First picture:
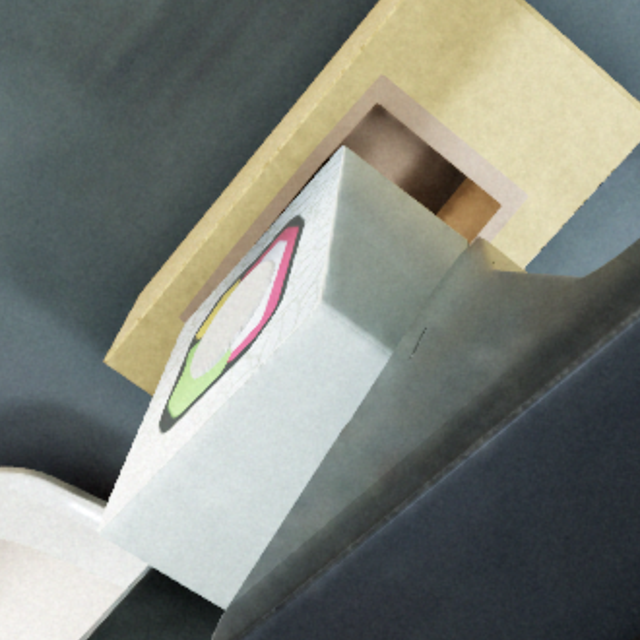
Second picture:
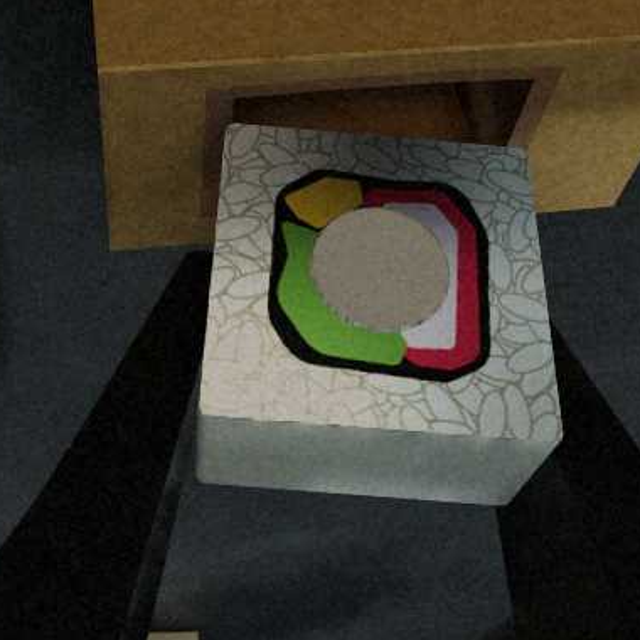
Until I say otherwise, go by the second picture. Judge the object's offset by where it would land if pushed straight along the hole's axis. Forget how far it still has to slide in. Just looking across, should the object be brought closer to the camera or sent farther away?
farther away

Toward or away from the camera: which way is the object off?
Toward the camera

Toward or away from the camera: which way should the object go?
Away from the camera

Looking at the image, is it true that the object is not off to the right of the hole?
Yes

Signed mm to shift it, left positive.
-2 mm

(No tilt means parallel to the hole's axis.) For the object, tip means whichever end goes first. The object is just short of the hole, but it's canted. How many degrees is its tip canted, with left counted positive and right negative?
-12°

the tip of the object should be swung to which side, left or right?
left

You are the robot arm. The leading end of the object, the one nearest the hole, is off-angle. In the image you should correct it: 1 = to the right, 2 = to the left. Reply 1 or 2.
2
